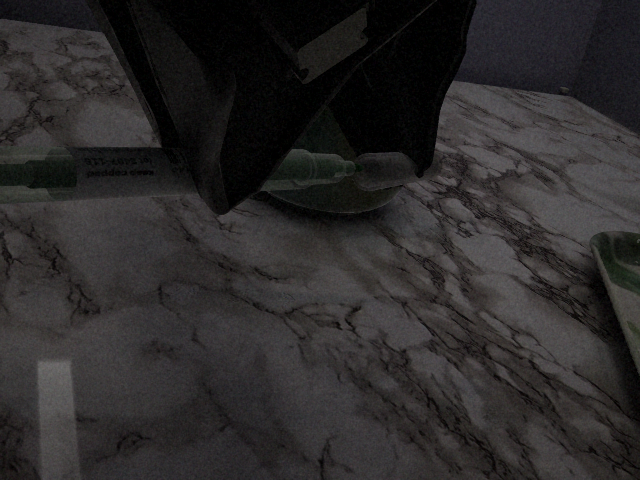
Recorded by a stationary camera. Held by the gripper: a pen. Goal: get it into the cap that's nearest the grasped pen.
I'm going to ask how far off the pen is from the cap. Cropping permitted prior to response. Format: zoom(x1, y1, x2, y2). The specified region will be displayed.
zoom(290, 110, 390, 210)
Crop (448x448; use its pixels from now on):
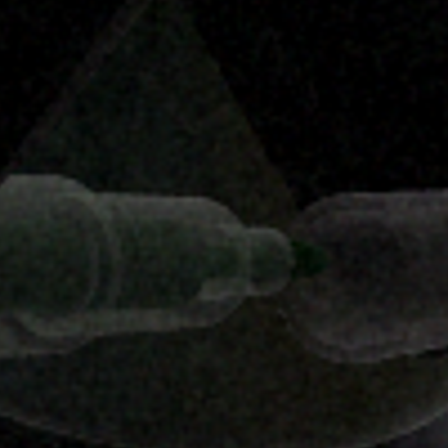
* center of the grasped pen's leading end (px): [327, 259]
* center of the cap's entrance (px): [347, 279]
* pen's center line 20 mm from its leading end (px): [129, 263]
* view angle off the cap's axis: 29°
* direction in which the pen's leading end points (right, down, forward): [0.60, -0.08, 0.80]
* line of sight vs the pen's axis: 34°
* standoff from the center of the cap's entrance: 5 mm
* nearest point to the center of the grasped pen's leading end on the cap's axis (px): [304, 284]
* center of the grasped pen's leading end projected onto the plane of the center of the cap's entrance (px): [370, 254]

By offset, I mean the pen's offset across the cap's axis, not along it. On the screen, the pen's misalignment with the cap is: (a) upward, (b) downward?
(a) upward

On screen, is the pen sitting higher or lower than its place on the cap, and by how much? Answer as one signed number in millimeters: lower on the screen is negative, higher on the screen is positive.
+1 mm

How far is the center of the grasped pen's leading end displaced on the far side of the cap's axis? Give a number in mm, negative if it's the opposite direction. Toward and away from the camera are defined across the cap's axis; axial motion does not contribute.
-2

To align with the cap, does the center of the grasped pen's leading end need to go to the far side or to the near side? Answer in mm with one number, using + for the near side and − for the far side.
-2

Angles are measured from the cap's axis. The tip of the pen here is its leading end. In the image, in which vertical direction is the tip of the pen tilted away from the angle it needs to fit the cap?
Down

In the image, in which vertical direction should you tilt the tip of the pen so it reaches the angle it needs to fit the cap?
Up

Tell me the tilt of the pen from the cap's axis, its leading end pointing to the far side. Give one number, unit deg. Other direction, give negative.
-4

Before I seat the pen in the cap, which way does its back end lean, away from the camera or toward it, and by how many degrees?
Away from the camera, by 4 degrees.
